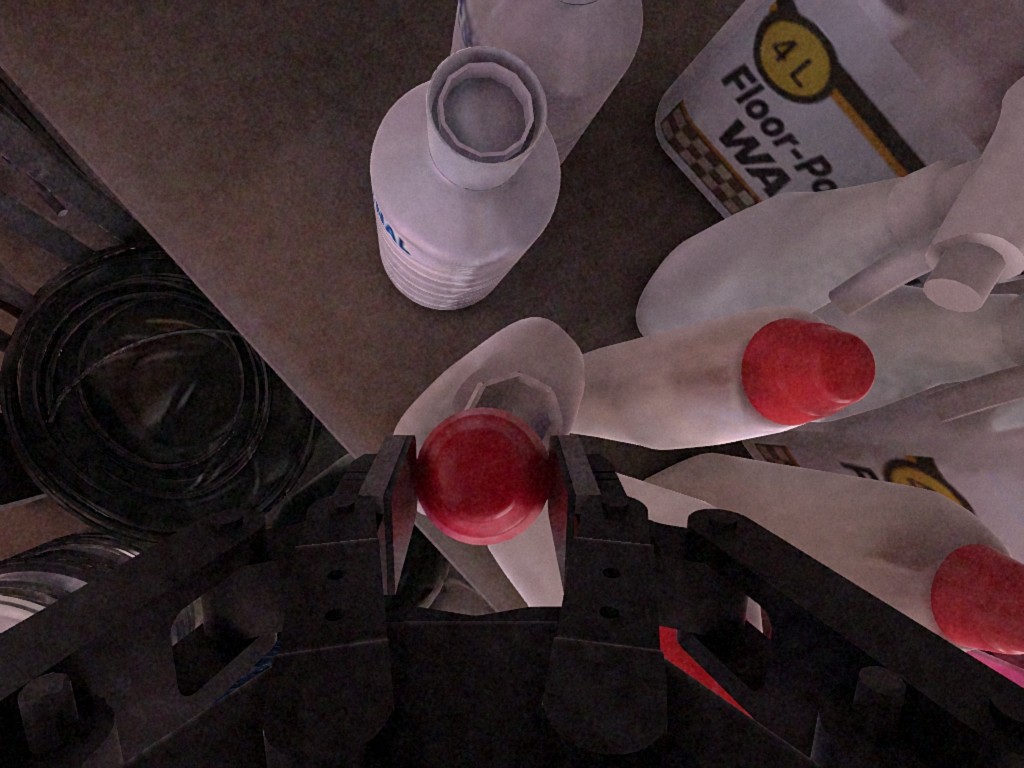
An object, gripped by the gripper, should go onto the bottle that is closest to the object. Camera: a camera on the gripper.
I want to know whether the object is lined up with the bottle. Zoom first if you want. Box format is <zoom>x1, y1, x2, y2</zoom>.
<zoom>280, 250, 610, 580</zoom>
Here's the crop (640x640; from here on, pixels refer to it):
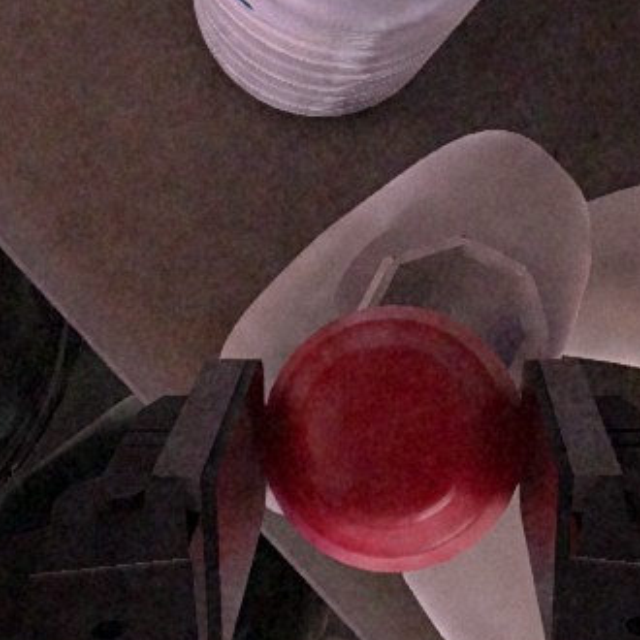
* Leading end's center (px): (394, 436)
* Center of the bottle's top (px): (455, 331)
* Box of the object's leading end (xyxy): [262, 306, 525, 571]
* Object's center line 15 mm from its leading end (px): (390, 436)
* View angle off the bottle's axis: 10 degrees

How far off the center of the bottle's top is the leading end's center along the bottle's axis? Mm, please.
Unclear when looking along the axis: roughly 0 to 20 mm. A side view would settle it.
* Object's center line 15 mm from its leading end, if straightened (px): (410, 451)
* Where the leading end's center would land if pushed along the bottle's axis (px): (382, 426)

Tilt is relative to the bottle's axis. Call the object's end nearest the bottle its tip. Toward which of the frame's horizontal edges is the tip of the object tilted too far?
Toward the bottom edge

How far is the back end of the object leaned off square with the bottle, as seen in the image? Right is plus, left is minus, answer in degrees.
-9°

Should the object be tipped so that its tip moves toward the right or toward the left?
Its tip should move toward the left.

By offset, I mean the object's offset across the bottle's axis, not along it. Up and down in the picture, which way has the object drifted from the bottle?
Down

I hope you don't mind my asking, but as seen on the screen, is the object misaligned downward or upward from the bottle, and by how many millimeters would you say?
Downward, 13 mm

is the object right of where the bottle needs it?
no
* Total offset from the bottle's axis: 17 mm
